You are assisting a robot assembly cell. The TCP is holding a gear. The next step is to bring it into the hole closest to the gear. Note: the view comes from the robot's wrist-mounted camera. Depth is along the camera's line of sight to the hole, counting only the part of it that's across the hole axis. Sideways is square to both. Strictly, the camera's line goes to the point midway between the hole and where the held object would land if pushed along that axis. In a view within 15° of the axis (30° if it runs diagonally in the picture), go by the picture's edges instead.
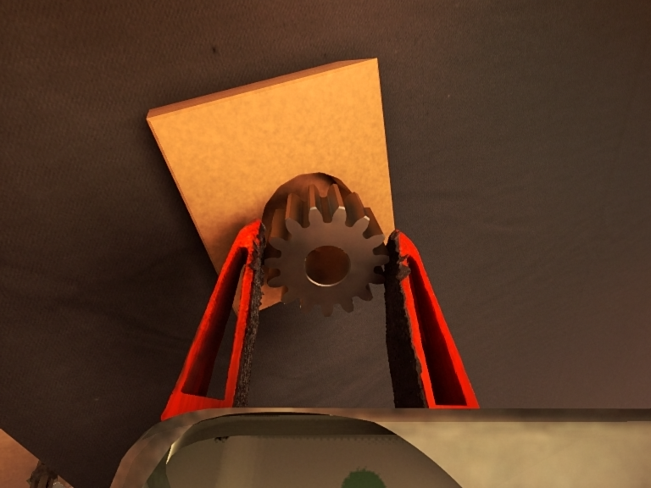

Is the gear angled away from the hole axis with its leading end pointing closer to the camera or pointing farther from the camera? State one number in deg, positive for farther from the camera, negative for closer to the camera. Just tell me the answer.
14
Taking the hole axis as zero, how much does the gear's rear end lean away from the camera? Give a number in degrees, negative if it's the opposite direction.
-14
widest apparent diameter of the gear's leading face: 106 px
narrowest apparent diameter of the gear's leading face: 96 px
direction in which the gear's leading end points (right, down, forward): [-0.06, -0.44, 0.89]
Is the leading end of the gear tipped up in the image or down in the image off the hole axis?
up
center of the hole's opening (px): (311, 223)
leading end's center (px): (323, 234)
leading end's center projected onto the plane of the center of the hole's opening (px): (312, 223)
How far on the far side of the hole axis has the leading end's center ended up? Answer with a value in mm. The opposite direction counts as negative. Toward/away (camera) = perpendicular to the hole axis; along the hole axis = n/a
0.2
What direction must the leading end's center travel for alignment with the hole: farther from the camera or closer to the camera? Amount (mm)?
closer, 0.2 mm
